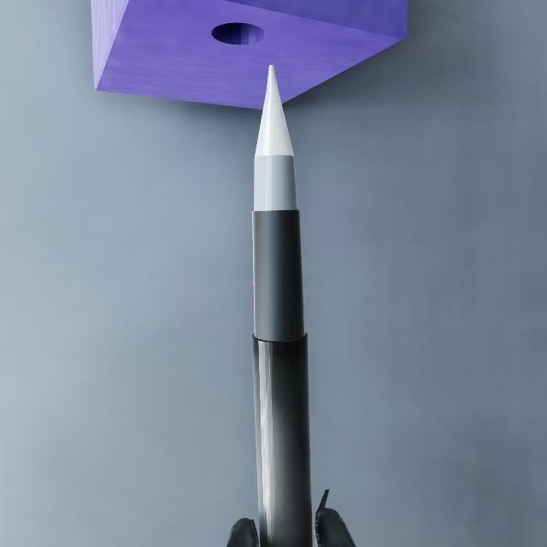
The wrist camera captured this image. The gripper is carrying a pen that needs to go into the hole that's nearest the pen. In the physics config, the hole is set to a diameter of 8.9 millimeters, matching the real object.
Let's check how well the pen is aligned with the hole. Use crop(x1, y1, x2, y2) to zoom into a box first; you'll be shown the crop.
crop(110, 0, 420, 310)
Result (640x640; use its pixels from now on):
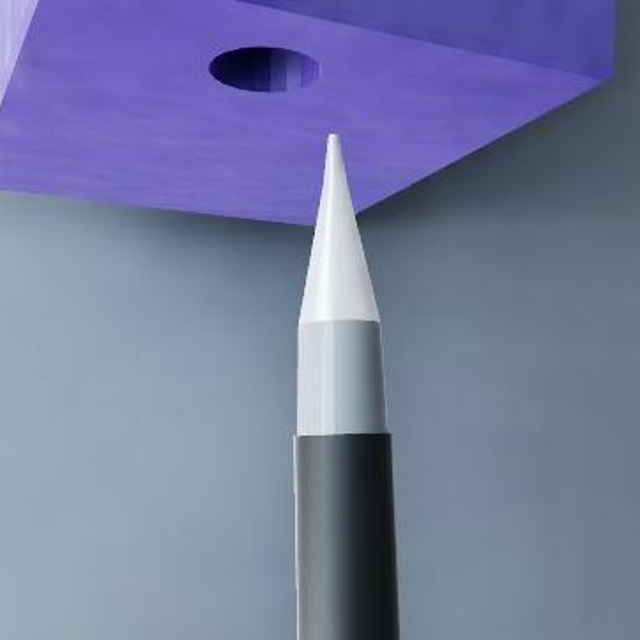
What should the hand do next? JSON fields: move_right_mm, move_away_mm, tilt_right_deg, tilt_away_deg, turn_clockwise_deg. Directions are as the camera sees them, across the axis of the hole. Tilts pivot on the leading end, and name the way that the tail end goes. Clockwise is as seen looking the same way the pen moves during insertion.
{"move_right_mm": -5.5, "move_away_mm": 0.1, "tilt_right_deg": -2, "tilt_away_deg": -1, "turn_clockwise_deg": 0}
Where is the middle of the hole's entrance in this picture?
(265, 70)
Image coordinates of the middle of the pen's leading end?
(333, 135)
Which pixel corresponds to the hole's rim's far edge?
(267, 92)
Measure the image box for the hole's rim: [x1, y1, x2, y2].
[209, 46, 320, 92]
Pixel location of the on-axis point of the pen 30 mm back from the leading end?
(345, 506)
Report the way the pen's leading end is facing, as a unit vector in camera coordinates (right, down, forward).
[-0.03, -0.99, -0.12]
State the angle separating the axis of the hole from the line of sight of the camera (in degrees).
69 degrees
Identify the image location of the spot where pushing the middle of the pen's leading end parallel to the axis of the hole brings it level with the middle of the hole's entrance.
(333, 71)
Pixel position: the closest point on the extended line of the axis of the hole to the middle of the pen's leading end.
(265, 135)
